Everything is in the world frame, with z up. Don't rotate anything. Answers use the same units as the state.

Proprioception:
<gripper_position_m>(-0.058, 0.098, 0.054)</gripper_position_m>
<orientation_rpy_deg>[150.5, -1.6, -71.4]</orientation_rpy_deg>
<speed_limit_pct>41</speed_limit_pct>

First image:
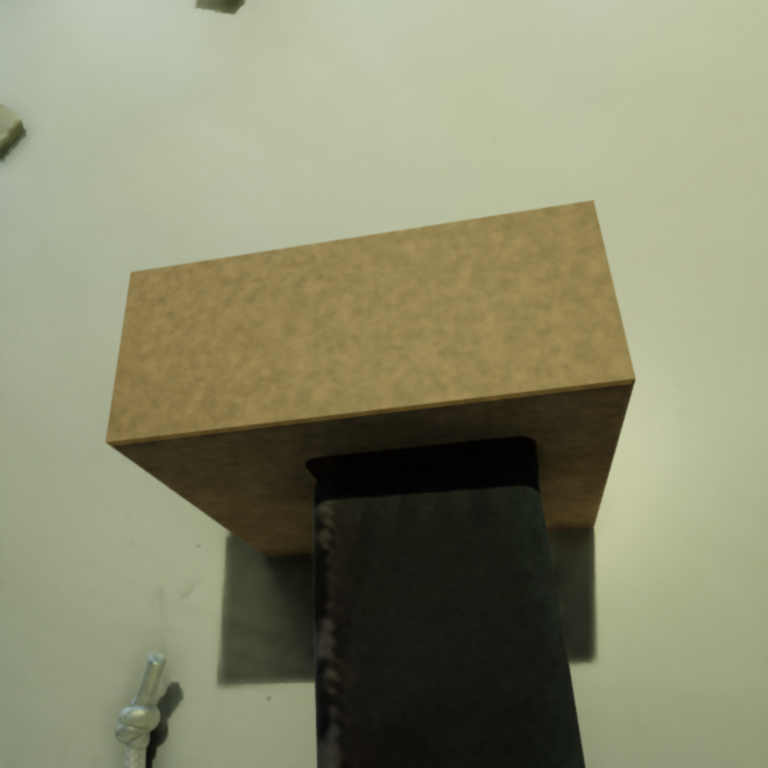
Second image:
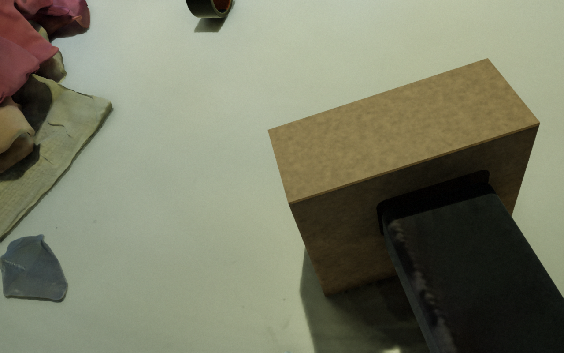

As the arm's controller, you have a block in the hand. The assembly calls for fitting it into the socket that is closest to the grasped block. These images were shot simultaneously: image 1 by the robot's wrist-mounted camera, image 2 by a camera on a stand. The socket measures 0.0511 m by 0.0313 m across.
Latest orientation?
[150.5, -1.6, -71.4]
